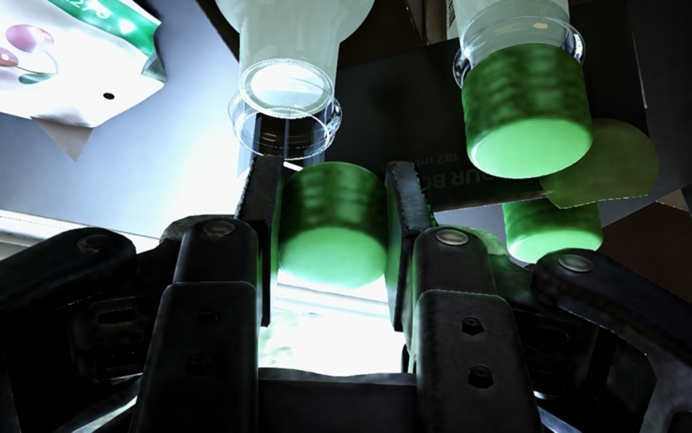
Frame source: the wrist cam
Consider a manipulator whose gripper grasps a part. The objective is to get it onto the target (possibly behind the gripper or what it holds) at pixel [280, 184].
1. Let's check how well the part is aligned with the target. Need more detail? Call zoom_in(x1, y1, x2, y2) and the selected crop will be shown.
zoom_in(150, 40, 530, 420)
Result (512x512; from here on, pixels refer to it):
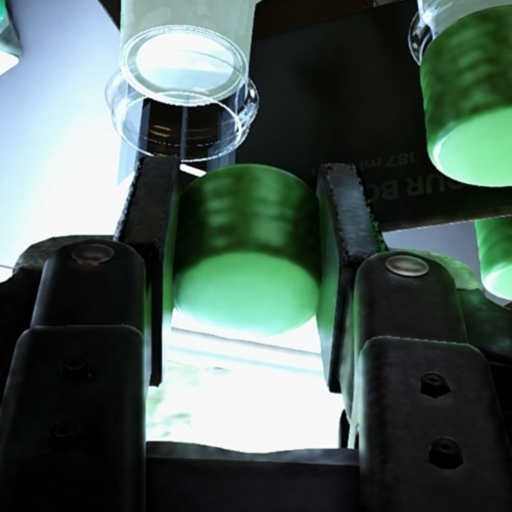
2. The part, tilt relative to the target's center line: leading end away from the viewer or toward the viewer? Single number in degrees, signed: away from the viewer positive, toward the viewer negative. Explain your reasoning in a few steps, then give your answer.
If it were straight, the part would be seen about 62° from end-on
It's seen about 47° from end-on
Its rear end leans 62 - 47 = 15° toward the viewer, so its leading end points away from the viewer
So: +15
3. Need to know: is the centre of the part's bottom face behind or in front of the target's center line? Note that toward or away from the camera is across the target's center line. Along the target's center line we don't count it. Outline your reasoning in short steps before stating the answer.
Leading end at (249, 214), target at (175, 195)
Gap along the axis ≈ 4.8 mm
Pushed straight on, it lands at (249, 190)
Its miss has a component of 7.9 px toward the viewer
Scale that way ≈ 2.83 px/mm
Offset = 7.9 / 2.83 = 2.8 mm
So: In front
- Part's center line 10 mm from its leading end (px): (247, 260)
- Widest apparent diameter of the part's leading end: 150 px
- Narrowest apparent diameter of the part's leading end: 102 px
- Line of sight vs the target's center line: 61°
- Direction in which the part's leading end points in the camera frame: [0.01, -0.75, 0.66]
